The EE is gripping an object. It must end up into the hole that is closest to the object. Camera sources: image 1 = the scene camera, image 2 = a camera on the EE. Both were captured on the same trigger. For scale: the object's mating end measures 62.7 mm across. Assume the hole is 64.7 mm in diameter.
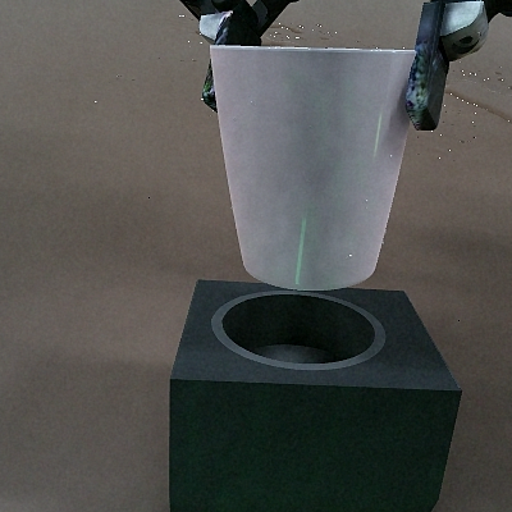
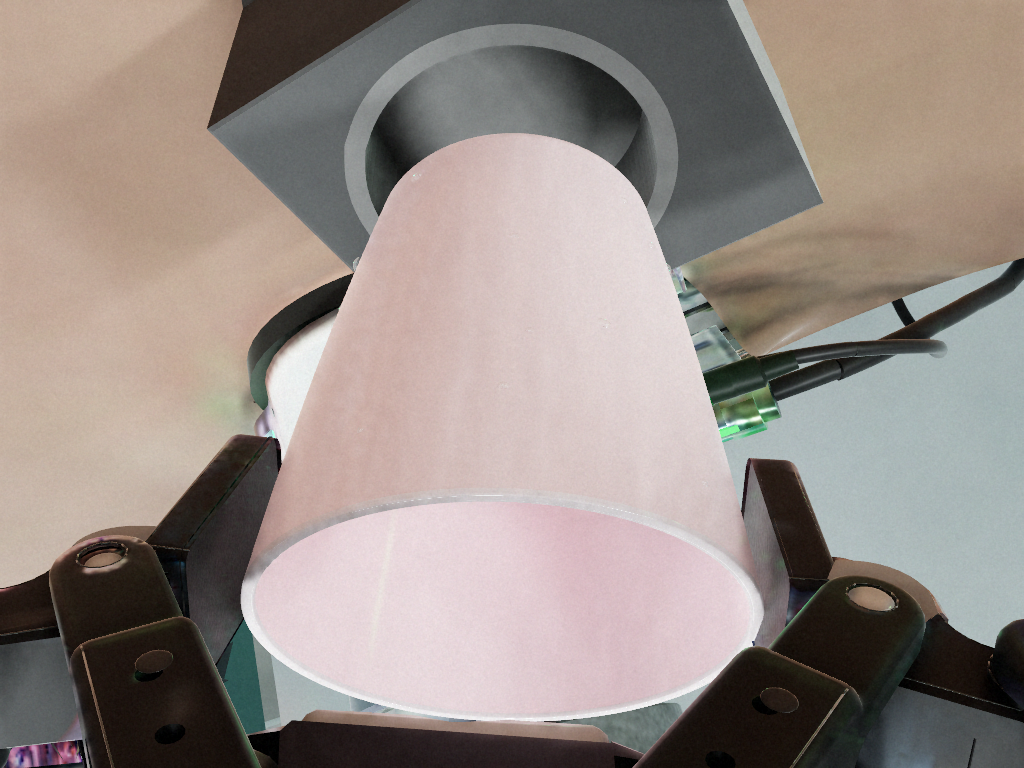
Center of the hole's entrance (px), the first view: (298, 325)
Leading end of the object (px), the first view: (309, 267)
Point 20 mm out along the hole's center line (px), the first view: (302, 281)
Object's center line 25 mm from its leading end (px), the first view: (311, 208)
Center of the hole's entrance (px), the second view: (511, 178)
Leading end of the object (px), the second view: (515, 237)
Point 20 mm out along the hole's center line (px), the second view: (513, 238)
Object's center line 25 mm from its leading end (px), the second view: (512, 330)
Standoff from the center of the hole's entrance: 0.0249 m
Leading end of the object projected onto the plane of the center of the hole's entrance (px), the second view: (512, 162)
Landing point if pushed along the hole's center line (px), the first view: (303, 321)
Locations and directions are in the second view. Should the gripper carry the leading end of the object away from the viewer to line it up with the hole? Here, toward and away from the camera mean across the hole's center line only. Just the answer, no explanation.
Yes
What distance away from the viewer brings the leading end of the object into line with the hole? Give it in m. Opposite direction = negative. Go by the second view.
0.0044
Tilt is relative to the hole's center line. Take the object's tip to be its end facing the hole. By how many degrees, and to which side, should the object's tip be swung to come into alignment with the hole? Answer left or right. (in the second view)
3 degrees, left
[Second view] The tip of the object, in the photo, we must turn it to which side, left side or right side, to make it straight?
left
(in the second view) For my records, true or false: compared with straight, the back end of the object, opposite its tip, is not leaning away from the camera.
False
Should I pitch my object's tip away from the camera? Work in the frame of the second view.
Yes.
